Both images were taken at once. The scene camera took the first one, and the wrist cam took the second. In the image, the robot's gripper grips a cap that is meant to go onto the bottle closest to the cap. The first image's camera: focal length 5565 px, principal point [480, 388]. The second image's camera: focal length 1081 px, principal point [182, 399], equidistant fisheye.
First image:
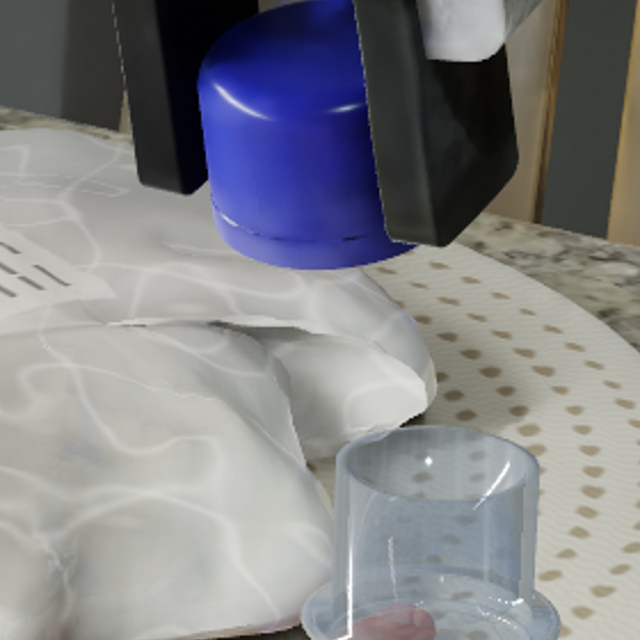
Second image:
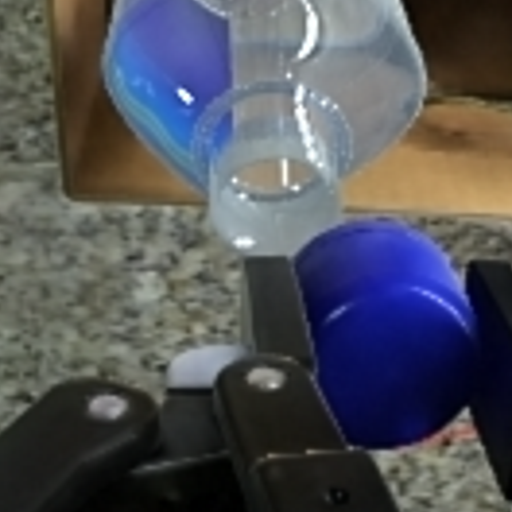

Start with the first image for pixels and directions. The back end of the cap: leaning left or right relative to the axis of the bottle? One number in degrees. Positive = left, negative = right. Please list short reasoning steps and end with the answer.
Leading end at [338, 206]
20 mm back along its center line: [320, 63]
If it were straight, that would be at [344, 50]
The difference has a component of 22.8 px left
At about 8.33 px/mm, that's 22.8 / 8.33 = 2.7 mm
Its back end leans asin(2.7 / 20) = 8° that way, so its leading end points right
So: +8

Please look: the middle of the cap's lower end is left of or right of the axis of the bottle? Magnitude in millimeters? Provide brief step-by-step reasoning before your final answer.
Leading end at [338, 206], bottle at [438, 464]
Gap along the axis ≈ 32.1 mm
Pushed straight on, it lands at [330, 450]
Its miss has a component of 108.0 px left
Scale that way ≈ 8.09 px/mm
Offset = 108.0 / 8.09 = 13.3 mm
So: left, 13.3 mm

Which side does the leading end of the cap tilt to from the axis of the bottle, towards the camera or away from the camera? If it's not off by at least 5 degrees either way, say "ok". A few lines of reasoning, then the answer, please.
If it were straight, the cap would be seen about 70° from end-on
It's seen about 60° from end-on
Its back end leans 70 - 60 = 10° towards the camera, so its leading end points away from the camera
So: away

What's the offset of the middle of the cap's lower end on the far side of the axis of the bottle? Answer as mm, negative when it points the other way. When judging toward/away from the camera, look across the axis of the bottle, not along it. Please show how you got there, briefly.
The first image: leading end at [338, 206], bottle at [438, 464]
The second image: leading end at [366, 305], bottle at [276, 208]
Let g be the gap along the axis, d the offset away from the first image's camera, and s the offset to the right in the first image
s ≈ -13.4 mm
In the first image it looks 30.9 mm out along the axis: 0.92 g + 0.38 d = 30.9
In the second image it looks 16.7 mm out along the axis: 0.57 g + 0.76 d + 0.32 s = 16.7
Solving: g = 32.1 mm, d = 3.5 mm
So: +3.5
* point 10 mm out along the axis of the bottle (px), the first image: [441, 389]
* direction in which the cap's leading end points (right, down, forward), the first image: [0.10, 0.84, 0.53]
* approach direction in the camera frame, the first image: [-0.04, 0.93, 0.37]
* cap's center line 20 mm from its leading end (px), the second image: [387, 367]
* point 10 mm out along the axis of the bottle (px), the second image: [278, 240]
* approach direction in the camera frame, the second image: [0.03, -0.71, 0.71]
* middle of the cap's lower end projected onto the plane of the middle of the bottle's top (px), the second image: [348, 194]
